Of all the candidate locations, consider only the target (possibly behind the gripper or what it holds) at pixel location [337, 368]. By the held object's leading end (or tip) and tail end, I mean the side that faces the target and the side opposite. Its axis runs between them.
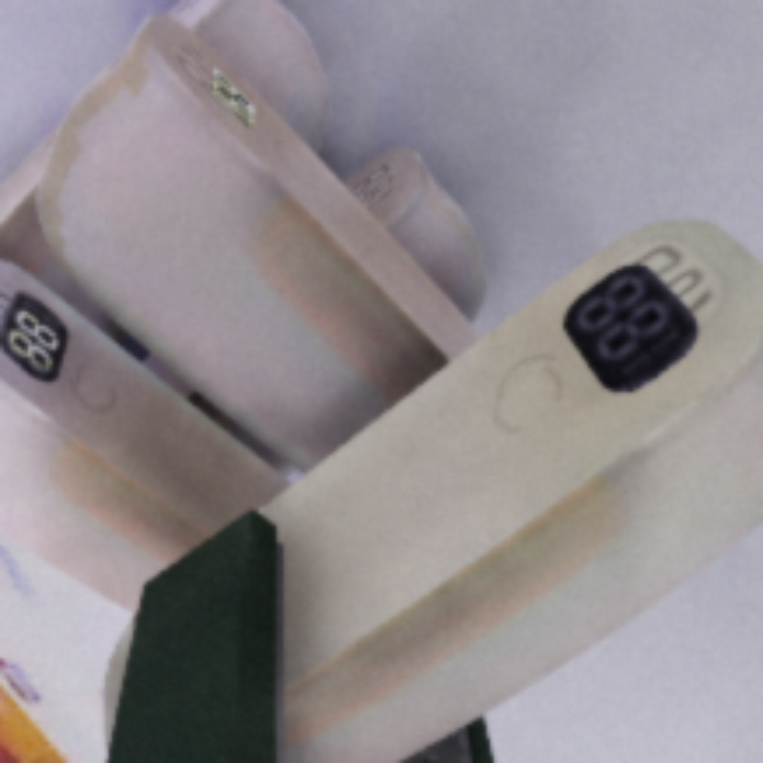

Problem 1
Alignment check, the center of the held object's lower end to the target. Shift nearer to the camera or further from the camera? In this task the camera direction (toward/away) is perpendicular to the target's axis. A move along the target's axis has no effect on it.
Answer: Nearer
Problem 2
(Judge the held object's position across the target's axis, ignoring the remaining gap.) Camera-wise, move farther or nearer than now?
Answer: Nearer
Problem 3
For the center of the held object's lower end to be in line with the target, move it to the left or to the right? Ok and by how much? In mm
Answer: 8.2 mm left
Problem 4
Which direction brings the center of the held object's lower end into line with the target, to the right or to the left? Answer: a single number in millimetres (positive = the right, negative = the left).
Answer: -8.2
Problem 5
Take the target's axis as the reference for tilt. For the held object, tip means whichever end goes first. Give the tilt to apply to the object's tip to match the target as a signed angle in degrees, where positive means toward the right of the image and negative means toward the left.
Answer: +4°
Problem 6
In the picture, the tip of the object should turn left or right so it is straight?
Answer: right
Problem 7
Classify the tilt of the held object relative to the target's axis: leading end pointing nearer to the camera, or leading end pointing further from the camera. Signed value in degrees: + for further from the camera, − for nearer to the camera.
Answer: 1
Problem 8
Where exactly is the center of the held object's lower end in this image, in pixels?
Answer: [415, 481]
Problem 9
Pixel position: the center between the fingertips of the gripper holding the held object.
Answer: [320, 645]
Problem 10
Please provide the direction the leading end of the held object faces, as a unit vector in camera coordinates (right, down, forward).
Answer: [-0.19, -0.65, 0.74]
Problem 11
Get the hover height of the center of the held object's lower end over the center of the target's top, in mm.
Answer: 17.0
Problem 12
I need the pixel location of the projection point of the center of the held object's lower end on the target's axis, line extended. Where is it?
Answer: [349, 438]
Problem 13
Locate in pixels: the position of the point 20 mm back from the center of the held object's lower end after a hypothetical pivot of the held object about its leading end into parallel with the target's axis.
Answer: [439, 582]
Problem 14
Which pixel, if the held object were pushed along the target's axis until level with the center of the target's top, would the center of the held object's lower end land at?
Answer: [398, 411]
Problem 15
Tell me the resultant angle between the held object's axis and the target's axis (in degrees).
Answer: 4
